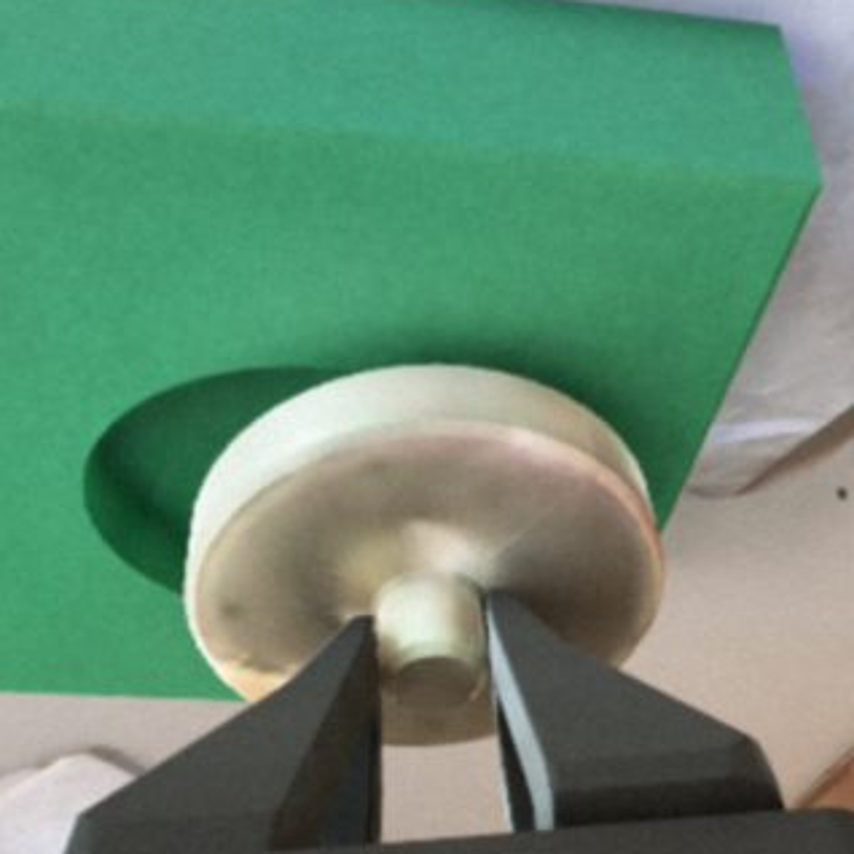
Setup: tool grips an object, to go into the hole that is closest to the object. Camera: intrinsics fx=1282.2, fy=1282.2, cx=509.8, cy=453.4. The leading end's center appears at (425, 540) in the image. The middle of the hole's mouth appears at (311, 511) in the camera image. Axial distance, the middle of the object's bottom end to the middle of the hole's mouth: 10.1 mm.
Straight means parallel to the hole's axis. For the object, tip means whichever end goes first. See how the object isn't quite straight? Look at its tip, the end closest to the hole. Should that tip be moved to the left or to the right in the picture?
Right
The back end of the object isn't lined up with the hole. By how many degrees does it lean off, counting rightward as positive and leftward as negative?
+2°
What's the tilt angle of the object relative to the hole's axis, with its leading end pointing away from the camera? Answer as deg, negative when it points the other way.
+11
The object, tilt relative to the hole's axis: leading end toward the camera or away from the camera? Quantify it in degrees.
away, 11°
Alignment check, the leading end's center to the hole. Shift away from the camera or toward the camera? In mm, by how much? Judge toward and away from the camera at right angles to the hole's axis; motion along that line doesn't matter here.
away, 7.9 mm
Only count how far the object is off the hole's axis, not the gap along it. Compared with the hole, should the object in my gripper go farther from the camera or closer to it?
It should go farther from the camera.
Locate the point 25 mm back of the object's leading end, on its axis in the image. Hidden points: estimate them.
(433, 669)
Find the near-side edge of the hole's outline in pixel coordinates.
(307, 366)
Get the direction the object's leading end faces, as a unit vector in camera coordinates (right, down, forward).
[-0.10, -0.66, 0.74]
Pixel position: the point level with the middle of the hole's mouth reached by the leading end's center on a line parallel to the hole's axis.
(425, 486)
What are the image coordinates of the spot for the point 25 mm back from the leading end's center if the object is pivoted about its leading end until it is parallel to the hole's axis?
(424, 689)
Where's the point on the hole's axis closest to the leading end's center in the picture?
(308, 565)
